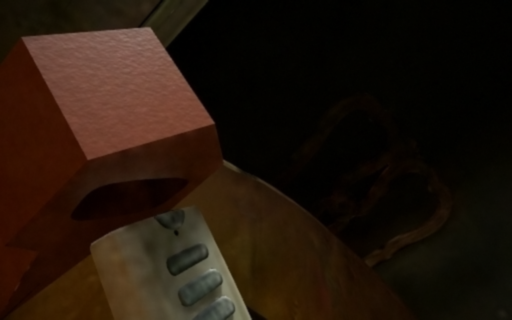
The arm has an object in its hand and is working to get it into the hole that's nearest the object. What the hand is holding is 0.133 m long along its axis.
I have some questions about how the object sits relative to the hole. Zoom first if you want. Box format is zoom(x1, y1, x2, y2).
zoom(60, 120, 260, 320)
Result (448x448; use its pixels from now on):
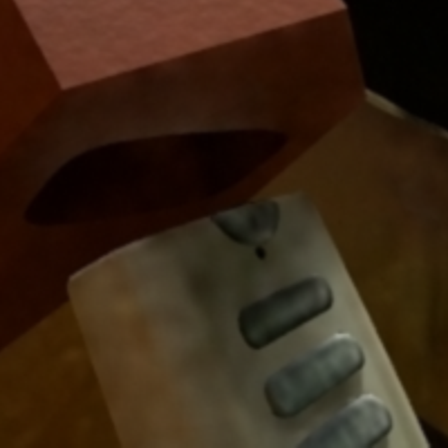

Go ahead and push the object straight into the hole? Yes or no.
No. Tilt the object's back end 6 deg right and 11 deg towards the camera, pivoting on its leading end. Shift the object 0.6 mm right and 0.6 mm towards the camera. Then push it straight in.
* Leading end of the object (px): (194, 227)
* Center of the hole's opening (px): (169, 174)
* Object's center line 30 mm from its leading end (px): (267, 400)
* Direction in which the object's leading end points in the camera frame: [-0.42, -0.90, 0.12]
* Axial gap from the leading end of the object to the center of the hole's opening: 9.8 mm
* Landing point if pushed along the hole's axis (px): (166, 177)
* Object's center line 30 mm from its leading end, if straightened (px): (286, 390)
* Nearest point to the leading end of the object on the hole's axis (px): (197, 224)
